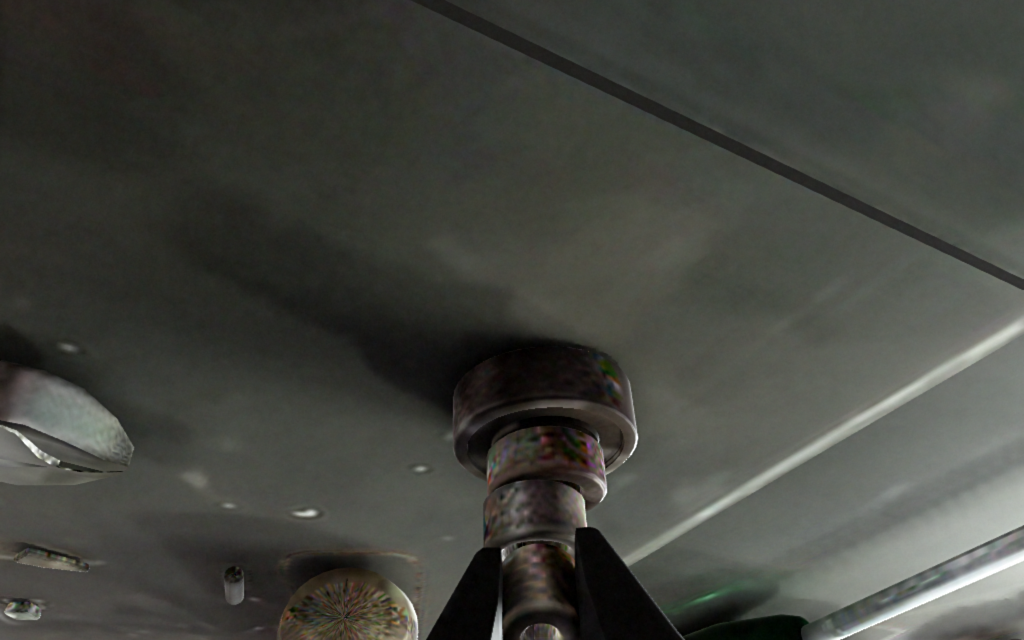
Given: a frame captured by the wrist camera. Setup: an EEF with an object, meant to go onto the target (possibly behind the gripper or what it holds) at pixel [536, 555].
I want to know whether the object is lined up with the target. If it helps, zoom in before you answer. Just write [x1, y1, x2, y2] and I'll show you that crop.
[460, 420, 680, 640]
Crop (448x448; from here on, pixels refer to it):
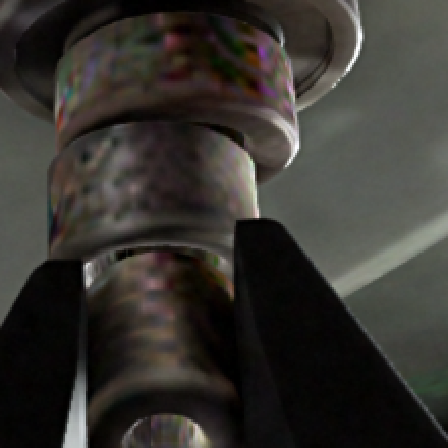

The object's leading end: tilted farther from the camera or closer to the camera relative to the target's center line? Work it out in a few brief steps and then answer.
If it were straight, the object would be seen about 69° from end-on
It's seen about 44° from end-on
Its tail end leans 69 - 44 = 25° closer to the camera, so its leading end points farther from the camera
=> Farther

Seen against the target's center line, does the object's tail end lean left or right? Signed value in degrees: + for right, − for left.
0

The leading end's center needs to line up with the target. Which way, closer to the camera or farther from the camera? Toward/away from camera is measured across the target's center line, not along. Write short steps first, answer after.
Leading end at (160, 305), target at (155, 276)
Gap along the axis ≈ 4.0 mm
Pushed straight on, it lands at (157, 250)
Its miss has a component of 25.2 px closer to the camera
Scale that way ≈ 5.35 px/mm
Offset = 25.2 / 5.35 = 4.7 mm
=> Farther

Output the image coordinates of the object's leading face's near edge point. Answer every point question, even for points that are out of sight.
(156, 243)

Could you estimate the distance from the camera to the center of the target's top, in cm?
12.8 cm

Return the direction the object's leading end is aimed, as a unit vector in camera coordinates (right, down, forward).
[-0.01, -0.45, 0.89]

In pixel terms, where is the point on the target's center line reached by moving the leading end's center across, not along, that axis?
(158, 329)
